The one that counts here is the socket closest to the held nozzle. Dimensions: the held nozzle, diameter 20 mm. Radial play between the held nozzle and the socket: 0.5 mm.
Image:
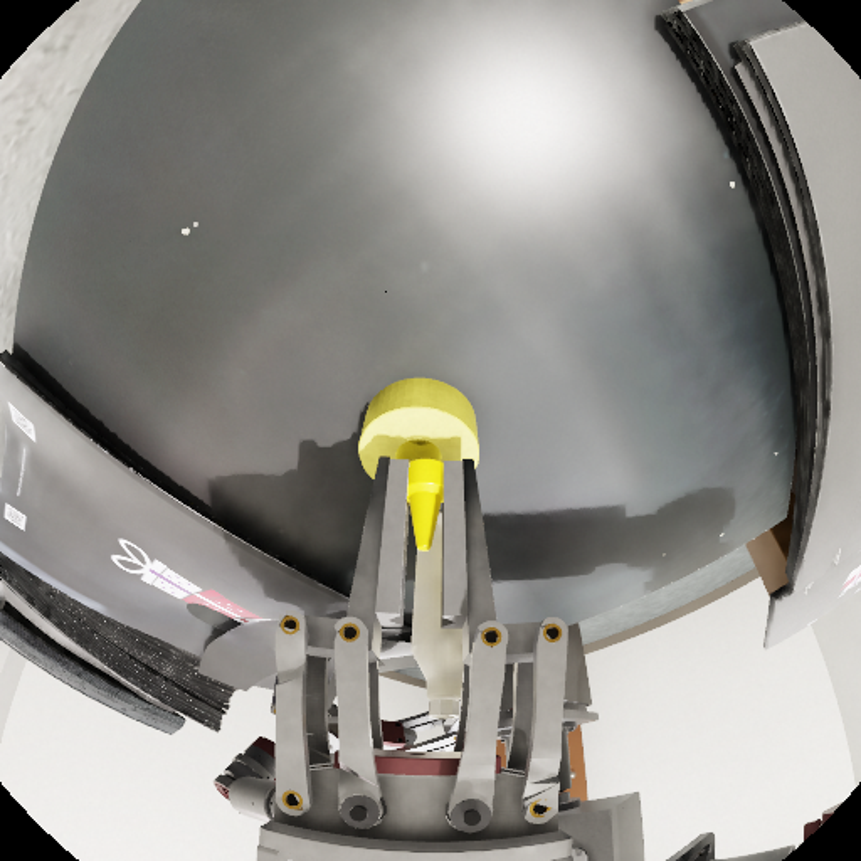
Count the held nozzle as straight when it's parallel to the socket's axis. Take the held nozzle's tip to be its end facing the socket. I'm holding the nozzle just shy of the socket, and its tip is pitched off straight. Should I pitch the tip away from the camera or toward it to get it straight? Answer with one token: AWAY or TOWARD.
AWAY

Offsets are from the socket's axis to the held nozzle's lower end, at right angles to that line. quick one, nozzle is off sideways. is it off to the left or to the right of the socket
to the right

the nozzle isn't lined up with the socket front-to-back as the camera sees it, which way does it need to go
back, away from the camera

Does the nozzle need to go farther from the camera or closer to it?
Farther from the camera, by 8 mm.

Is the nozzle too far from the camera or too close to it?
Too close to the camera, by 8 mm.
